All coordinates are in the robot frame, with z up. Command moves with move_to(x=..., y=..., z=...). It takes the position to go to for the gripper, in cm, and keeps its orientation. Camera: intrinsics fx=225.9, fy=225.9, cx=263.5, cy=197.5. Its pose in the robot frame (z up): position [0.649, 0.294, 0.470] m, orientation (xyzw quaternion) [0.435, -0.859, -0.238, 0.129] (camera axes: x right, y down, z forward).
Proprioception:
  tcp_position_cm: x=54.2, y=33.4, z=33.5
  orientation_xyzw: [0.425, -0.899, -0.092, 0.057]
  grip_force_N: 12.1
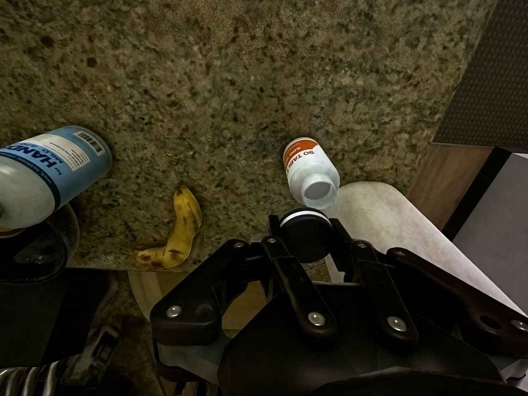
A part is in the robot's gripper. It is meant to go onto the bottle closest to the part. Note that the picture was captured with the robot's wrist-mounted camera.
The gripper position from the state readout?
x=54.2, y=33.4, z=33.5

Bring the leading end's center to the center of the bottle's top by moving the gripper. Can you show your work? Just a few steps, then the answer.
Now at x=54.2, y=33.4, z=33.5
Move by x=-1.3, y=-1.9, z=-4.8
x: 54.2 - 1.3 = 52.9
y: 33.4 - 1.9 = 31.5
z: 33.5 - 4.8 = 28.7
=> move_to(x=52.9, y=31.5, z=28.7)

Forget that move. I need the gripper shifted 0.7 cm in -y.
move_to(x=54.2, y=32.7, z=33.5)
